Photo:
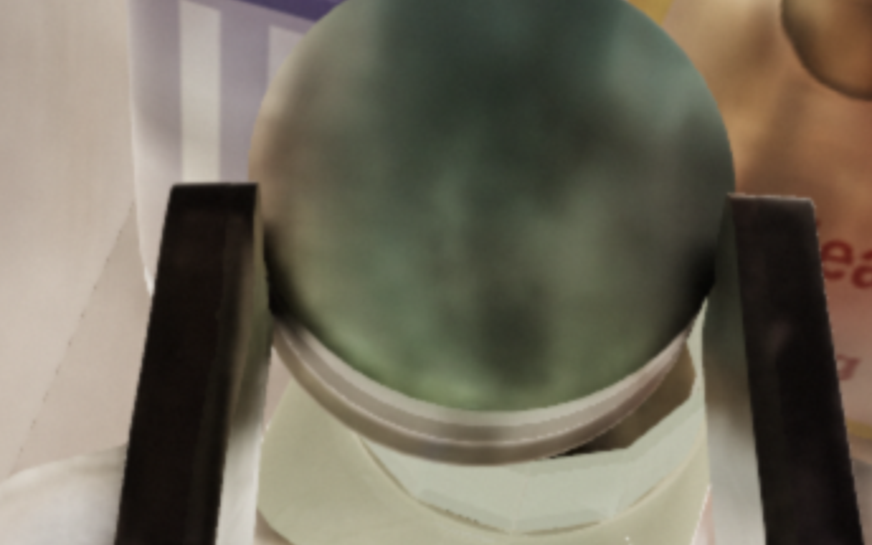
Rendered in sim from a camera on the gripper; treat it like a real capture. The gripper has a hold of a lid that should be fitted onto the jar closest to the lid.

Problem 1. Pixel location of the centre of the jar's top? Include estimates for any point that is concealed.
(536,292)
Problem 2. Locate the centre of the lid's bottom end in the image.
(477,236)
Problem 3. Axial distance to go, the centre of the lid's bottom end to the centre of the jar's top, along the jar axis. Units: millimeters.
6 mm
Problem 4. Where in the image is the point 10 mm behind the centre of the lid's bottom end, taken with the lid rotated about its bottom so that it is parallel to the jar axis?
(487,176)
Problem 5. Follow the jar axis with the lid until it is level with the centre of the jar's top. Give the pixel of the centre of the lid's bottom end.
(471,272)
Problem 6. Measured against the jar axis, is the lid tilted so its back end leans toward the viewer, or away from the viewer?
toward
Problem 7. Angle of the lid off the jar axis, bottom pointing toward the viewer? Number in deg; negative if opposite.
-11
